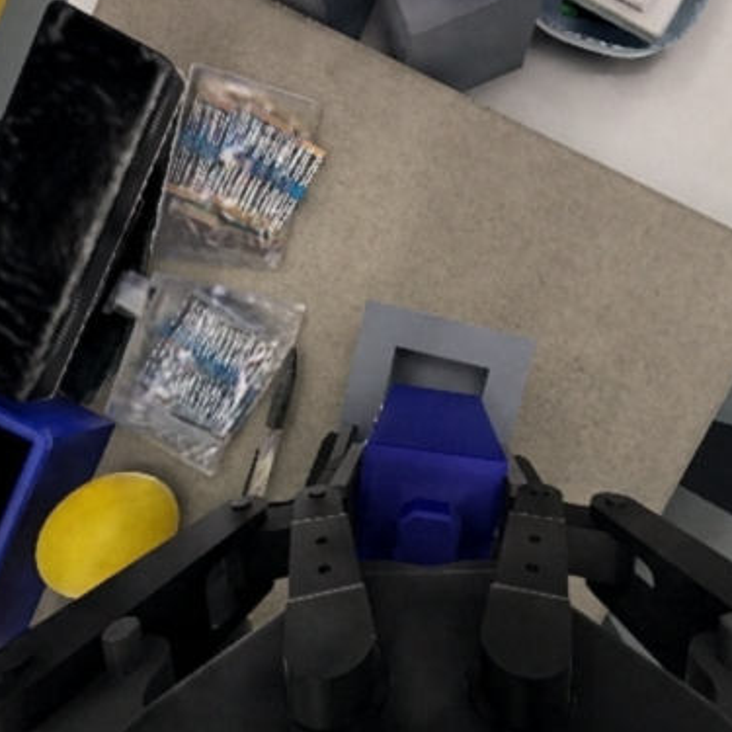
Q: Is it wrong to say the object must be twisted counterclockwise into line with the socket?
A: Yes
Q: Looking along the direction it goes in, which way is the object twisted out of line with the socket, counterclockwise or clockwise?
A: It's twisted 5° counterclockwise out of line.
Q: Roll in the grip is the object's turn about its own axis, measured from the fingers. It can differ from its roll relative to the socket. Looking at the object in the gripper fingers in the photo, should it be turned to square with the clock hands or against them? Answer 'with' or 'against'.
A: against
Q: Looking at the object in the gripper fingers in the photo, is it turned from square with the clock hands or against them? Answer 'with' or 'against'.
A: with
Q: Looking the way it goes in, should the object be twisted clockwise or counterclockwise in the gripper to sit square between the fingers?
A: It should be twisted counterclockwise in the gripper.
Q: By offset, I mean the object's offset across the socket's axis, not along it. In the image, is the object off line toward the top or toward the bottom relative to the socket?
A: Toward the bottom
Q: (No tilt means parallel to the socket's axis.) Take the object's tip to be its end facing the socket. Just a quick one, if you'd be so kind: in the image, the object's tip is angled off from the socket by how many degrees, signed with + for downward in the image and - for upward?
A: -8°
